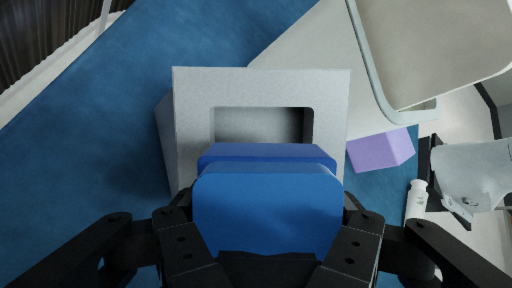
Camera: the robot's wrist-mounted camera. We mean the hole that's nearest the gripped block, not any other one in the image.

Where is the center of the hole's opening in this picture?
(261, 157)

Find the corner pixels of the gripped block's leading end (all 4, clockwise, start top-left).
(210, 142), (320, 143), (314, 243), (212, 241)

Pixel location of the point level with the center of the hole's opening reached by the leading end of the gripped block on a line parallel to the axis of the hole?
(262, 184)

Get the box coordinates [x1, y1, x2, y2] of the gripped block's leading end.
[210, 142, 320, 243]

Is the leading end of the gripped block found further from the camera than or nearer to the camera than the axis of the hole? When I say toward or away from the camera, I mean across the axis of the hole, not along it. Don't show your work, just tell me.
further

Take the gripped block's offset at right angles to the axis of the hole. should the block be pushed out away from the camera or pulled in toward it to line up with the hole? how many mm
pulled in toward the camera, 18.4 mm

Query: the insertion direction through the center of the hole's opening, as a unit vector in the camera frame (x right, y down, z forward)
[-0.05, -0.20, 0.98]

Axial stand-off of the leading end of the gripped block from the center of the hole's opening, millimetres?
Hard to tell at this size: about 15 to 33 mm. A closer look would settle it.

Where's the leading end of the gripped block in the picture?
(264, 194)

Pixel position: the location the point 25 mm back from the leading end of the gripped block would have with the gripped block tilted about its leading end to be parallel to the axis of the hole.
(268, 213)

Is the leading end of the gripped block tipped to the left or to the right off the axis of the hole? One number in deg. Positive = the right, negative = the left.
3
